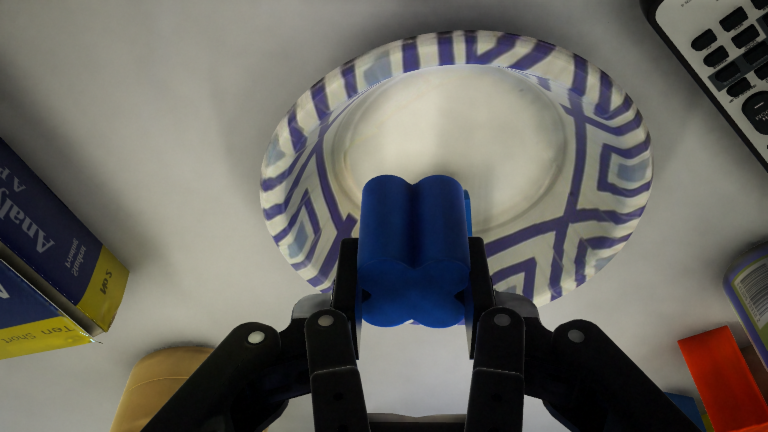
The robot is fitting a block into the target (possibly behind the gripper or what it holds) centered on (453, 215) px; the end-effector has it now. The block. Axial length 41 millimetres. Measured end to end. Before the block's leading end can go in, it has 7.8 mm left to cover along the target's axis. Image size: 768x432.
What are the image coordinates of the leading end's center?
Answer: (412, 211)
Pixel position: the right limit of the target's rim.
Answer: (626, 202)
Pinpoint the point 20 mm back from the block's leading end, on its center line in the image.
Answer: (413, 251)
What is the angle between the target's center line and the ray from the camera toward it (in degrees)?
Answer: 43.9 degrees
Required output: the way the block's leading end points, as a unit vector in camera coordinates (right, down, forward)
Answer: [0.02, -0.70, 0.72]
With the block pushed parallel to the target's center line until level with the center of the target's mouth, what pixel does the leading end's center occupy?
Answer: (411, 197)
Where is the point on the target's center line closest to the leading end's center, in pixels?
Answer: (454, 230)
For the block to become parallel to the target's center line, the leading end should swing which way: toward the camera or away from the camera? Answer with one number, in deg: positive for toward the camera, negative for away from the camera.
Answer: -0.5
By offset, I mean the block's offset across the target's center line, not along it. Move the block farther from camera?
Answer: Yes
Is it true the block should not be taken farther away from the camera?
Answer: No
